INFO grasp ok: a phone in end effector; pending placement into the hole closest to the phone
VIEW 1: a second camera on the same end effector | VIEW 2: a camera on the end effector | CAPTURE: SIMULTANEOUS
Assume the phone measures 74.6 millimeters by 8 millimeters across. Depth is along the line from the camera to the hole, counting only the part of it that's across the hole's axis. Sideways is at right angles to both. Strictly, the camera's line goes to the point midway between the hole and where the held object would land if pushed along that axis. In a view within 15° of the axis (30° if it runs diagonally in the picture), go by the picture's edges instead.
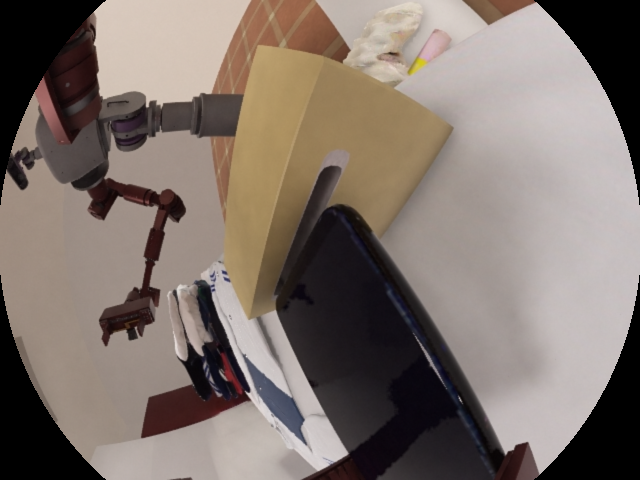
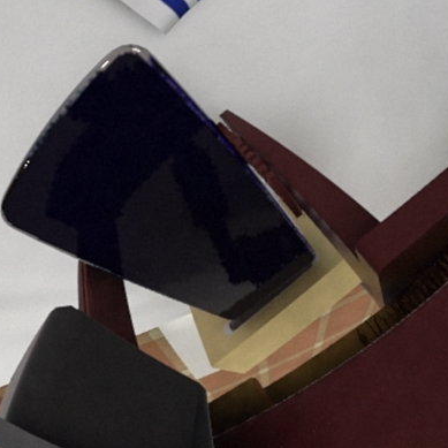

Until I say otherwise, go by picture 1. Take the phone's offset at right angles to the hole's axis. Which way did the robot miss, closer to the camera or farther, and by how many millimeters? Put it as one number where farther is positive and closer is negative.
+5.2 mm
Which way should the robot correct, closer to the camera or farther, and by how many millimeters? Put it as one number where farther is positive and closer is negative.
-5.2 mm
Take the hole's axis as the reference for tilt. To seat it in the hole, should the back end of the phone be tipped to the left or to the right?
right
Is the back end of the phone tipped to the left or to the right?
left
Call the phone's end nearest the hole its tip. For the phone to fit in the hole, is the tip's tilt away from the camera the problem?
Yes
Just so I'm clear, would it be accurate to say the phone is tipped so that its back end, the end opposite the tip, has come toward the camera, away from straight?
Yes
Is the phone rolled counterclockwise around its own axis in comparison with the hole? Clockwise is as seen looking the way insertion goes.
No
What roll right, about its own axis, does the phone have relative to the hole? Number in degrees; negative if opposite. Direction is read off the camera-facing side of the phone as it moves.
2.4
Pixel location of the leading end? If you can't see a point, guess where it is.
(299, 262)
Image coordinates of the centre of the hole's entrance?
(298, 248)
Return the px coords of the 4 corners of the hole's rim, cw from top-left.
(322, 165), (344, 165), (287, 291), (272, 297)
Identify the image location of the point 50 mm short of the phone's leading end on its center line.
(357, 375)
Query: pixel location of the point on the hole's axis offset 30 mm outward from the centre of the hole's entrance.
(341, 310)
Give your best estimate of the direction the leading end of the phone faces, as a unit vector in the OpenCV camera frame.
[-0.44, -0.76, 0.49]
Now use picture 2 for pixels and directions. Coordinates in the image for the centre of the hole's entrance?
(268, 295)
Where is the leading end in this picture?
(273, 288)
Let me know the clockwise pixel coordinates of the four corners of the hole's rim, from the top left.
(227, 323), (307, 255), (314, 264), (232, 333)
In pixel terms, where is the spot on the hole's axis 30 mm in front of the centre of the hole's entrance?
(243, 279)
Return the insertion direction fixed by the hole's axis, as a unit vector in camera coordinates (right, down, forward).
[0.53, 0.38, 0.76]
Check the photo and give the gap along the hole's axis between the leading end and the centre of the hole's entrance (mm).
2.9 mm
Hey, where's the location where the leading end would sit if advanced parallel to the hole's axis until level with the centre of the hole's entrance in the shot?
(275, 289)
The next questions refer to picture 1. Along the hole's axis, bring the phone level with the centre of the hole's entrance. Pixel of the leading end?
(295, 257)
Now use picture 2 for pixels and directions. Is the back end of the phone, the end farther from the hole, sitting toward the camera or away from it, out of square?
Toward the camera
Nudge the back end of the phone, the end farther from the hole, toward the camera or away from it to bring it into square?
Away from it
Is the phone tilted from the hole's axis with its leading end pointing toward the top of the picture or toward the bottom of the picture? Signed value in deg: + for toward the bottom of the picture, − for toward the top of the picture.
-0.1
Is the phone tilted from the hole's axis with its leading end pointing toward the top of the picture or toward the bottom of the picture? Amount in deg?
Up, 0.1°
